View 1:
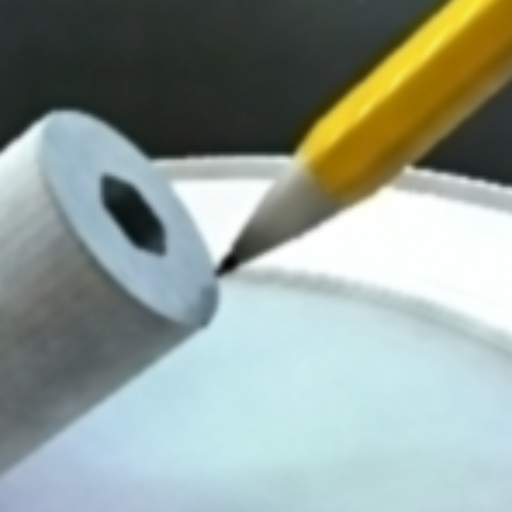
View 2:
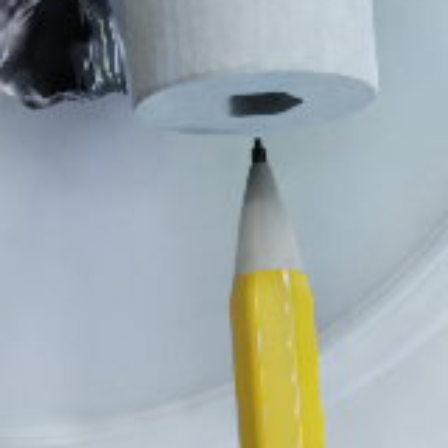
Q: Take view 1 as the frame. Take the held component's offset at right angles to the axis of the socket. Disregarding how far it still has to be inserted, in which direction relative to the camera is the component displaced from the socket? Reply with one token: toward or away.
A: away

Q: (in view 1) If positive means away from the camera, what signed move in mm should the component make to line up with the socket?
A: -5 mm

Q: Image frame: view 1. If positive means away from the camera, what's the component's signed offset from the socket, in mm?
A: +5 mm

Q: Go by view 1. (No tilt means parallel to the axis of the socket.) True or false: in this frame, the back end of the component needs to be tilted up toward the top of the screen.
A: False

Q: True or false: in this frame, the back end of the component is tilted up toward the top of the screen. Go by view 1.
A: True

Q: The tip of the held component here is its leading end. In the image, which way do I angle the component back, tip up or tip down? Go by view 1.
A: Tip up

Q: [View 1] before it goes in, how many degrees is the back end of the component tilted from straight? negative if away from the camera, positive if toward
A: +3°

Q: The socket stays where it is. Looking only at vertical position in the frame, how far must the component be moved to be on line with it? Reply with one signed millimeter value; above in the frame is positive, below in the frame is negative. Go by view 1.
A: +8 mm

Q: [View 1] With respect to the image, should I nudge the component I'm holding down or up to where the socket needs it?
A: up
